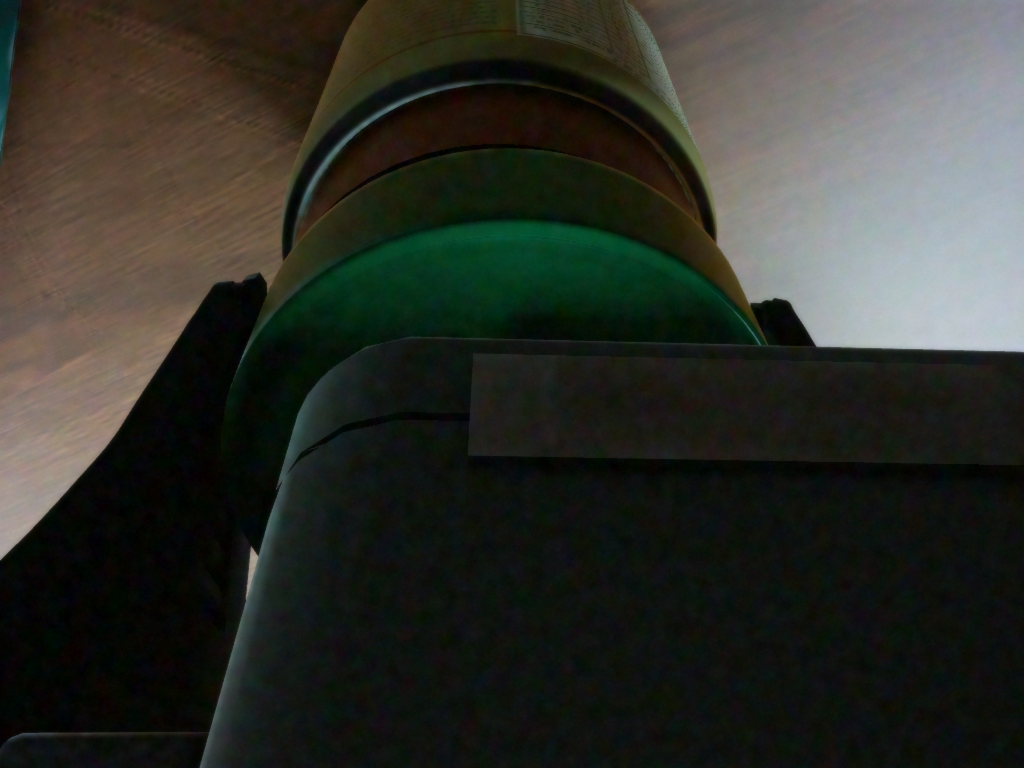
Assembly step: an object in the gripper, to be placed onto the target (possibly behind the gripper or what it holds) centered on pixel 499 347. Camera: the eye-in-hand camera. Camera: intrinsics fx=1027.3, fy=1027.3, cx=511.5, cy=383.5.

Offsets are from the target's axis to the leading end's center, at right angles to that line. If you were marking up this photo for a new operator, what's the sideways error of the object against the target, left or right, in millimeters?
Right, 0.9 mm

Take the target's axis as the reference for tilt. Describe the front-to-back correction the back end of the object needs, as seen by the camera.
Leaning away from the camera

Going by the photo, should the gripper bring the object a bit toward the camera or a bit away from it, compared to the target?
A bit toward the camera, 3.5 mm.

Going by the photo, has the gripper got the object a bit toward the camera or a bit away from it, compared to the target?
A bit away from the camera, 3.5 mm.

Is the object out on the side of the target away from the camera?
Yes
